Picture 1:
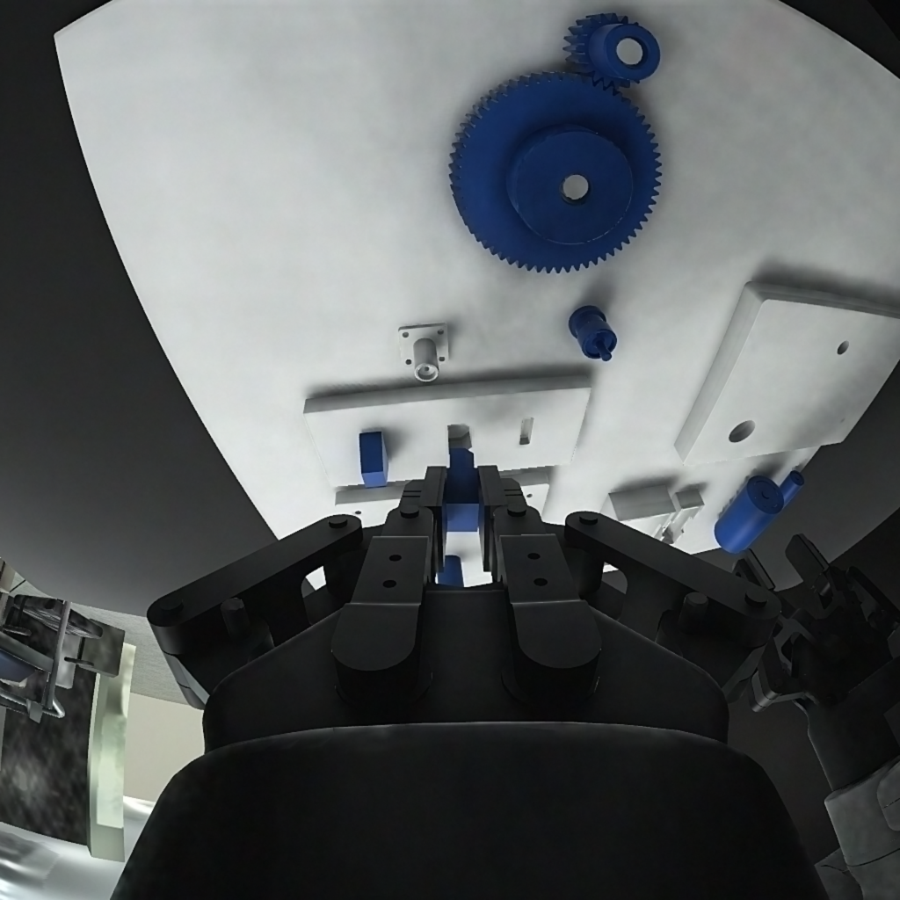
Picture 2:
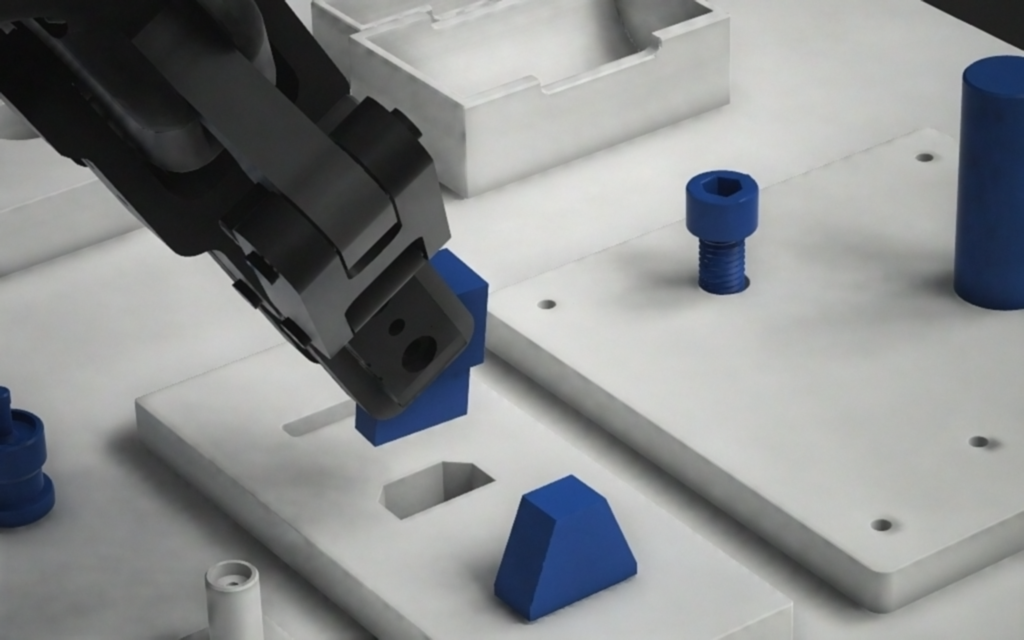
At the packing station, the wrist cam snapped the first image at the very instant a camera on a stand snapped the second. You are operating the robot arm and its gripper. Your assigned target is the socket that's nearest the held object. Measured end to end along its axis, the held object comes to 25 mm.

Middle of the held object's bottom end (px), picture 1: (461, 462)
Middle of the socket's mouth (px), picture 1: (460, 439)
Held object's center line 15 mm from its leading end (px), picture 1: (462, 494)
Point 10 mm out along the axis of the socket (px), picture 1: (463, 457)
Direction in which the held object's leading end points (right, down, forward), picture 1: [0.00, -0.79, 0.62]
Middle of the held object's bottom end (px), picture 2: (405, 415)
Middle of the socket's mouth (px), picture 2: (430, 486)
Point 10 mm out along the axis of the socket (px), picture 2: (428, 434)
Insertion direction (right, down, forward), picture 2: [0.03, 0.86, 0.50]
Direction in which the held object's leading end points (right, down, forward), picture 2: [-0.06, 0.83, 0.56]
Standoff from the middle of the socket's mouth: 1.6 cm
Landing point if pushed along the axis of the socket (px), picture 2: (409, 500)
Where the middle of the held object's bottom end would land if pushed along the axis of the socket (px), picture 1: (456, 431)
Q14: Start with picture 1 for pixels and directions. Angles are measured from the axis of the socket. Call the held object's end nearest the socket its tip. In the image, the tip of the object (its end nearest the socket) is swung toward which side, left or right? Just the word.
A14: right
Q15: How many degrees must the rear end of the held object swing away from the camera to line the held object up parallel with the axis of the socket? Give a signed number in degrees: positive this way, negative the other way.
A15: -1
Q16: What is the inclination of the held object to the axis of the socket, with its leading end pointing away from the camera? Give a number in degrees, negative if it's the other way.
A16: -1
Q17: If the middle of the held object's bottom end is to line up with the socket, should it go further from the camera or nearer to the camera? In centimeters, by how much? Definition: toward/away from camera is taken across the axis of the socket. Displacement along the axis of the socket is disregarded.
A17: Further, 0.5 cm
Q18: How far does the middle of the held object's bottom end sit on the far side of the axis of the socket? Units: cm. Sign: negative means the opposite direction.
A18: -0.5
